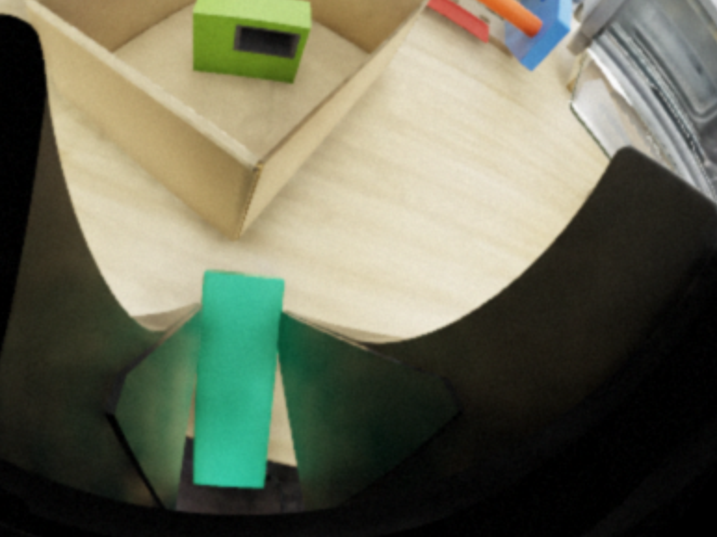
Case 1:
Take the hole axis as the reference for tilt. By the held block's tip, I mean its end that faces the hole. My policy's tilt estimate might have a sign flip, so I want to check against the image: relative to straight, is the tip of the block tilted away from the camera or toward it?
The tip is tilted toward the camera.
